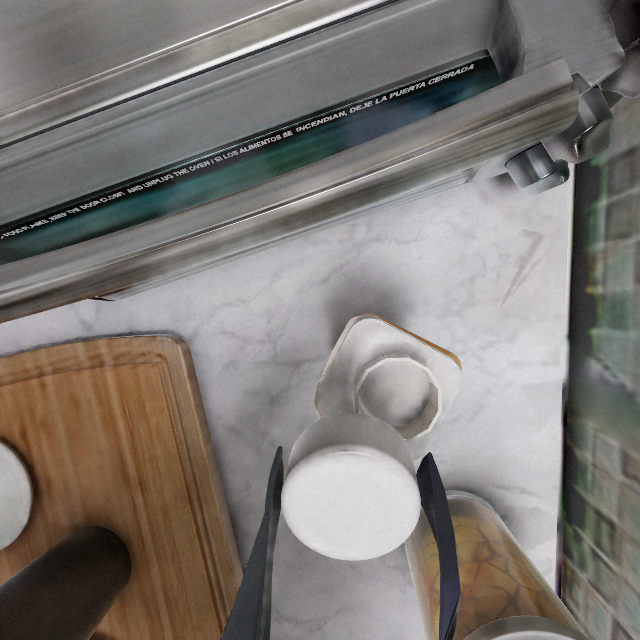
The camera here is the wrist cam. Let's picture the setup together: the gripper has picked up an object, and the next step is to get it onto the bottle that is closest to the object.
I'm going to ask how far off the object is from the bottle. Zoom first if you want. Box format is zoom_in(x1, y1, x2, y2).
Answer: zoom_in(210, 240, 510, 540)
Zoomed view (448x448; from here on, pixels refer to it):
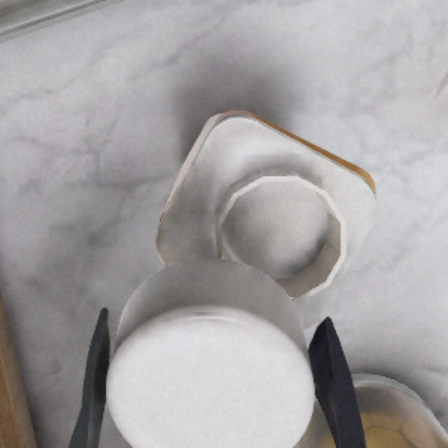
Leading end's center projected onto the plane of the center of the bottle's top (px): (208, 290)
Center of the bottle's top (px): (281, 240)

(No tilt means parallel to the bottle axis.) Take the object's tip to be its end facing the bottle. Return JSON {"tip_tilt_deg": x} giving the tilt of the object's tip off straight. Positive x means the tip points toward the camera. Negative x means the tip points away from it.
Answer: {"tip_tilt_deg": 15}

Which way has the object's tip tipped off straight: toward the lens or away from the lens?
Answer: Toward the lens, by 15°.
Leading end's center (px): (210, 335)

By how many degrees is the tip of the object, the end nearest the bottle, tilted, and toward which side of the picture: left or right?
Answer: 4° to the right

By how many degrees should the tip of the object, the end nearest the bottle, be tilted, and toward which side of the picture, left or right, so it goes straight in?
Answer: 4° to the left
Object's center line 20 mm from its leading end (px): (210, 403)
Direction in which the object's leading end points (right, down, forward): [0.08, -0.30, 0.95]

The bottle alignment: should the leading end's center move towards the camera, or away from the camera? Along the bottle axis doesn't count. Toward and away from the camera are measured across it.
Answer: Towards

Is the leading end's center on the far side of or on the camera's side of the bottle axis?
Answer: Far side
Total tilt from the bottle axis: 15°
